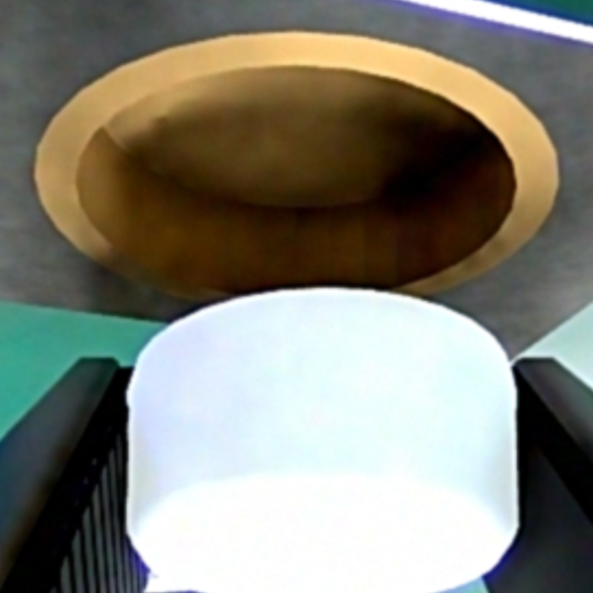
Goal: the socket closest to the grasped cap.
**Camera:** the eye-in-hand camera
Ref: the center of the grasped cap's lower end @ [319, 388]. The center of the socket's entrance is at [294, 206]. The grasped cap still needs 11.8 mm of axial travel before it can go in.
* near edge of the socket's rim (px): [293, 64]
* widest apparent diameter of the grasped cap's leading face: 382 px
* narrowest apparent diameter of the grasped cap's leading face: 174 px
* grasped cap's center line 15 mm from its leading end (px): [320, 539]
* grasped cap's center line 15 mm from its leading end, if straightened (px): [316, 543]
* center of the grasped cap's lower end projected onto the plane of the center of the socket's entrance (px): [321, 270]
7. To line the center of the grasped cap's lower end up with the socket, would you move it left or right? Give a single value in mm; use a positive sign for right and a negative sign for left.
-2.6
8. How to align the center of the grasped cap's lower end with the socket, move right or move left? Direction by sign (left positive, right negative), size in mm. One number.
2.6
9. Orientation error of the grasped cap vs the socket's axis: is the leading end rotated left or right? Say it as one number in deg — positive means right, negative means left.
-1
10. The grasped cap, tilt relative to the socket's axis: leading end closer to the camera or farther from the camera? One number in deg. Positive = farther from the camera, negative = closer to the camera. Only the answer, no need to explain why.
6
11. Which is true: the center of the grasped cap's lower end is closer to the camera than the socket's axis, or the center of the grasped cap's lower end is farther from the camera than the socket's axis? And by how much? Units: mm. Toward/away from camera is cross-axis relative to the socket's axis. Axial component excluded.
farther, 11.9 mm
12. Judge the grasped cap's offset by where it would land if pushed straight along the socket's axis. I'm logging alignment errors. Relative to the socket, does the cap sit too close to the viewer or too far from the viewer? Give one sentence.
It sits too far from the viewer.
